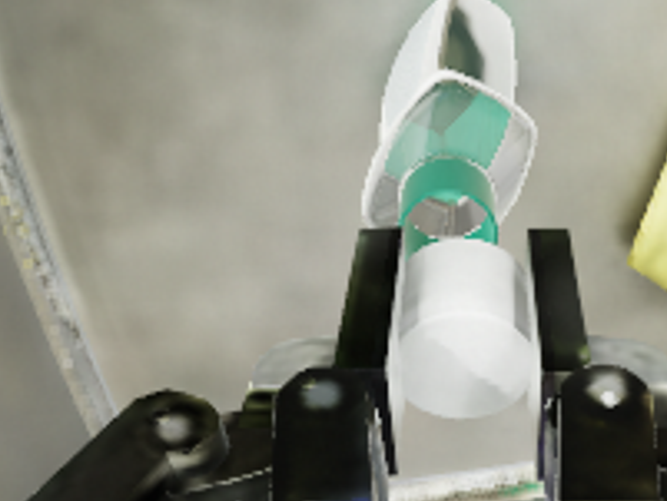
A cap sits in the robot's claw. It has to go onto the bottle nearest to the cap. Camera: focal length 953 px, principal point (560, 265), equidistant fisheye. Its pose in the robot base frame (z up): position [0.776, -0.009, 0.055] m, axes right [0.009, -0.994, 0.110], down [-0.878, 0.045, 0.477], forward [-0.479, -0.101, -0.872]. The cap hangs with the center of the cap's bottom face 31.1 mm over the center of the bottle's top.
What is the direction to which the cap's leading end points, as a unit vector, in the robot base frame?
[0.15, -0.01, -0.99]

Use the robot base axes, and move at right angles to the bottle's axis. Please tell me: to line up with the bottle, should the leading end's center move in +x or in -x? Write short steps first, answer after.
Move right ≈ -2.2 mm, along [-0.02, -1.00, 0.00]
Move away from the camera ≈ 4.8 mm, along [-1.00, 0.02, 0.00]
x: -2.2 × -0.02 + 4.8 × -1.0 = -4.8 mm
Final answer: -x

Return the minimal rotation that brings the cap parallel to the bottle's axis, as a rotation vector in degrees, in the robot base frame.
[1, 8, 0]

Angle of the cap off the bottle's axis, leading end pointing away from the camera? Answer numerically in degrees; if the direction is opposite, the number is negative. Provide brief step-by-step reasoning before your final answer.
If it were straight, the cap would be seen about 30° from end-on
It's seen about 39° from end-on
Its back end leans 39 - 30 = 9° away from the camera, so its leading end points towards the camera
Final answer: -9

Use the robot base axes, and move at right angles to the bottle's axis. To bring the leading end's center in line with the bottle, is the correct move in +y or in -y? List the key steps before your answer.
Move right ≈ -2.2 mm, along [-0.02, -1.00, 0.00]
Move away from the camera ≈ 4.8 mm, along [-1.00, 0.02, 0.00]
y: -2.2 × -1.0 + 4.8 × 0.02 = 2.3 mm
Final answer: +y

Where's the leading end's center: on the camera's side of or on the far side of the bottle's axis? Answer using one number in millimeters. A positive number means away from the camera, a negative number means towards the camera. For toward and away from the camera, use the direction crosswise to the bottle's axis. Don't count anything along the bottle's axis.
-4.8

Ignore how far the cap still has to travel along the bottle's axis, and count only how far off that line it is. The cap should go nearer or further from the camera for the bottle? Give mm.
Further, 4.8 mm.
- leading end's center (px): (461, 293)
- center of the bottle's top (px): (447, 235)
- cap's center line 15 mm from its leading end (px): (462, 353)
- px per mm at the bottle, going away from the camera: 4.5
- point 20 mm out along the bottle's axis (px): (448, 285)
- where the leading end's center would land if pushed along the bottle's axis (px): (458, 213)
